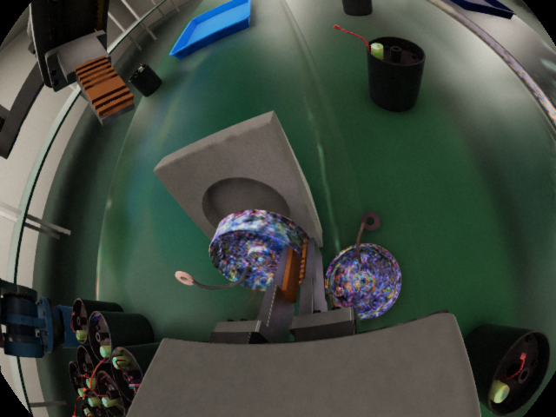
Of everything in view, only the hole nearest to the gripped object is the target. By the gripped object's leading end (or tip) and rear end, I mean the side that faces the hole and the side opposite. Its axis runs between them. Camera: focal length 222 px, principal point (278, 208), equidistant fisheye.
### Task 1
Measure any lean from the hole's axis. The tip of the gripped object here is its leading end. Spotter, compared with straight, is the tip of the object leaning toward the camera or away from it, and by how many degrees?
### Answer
Away from the camera, 4°

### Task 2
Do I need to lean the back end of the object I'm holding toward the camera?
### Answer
No.

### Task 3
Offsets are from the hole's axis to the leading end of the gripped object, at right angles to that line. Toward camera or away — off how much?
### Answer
6.3 mm toward the camera.

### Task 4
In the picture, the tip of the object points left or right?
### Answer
right

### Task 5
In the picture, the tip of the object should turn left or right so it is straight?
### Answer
left

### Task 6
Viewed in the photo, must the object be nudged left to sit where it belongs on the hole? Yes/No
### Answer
Yes
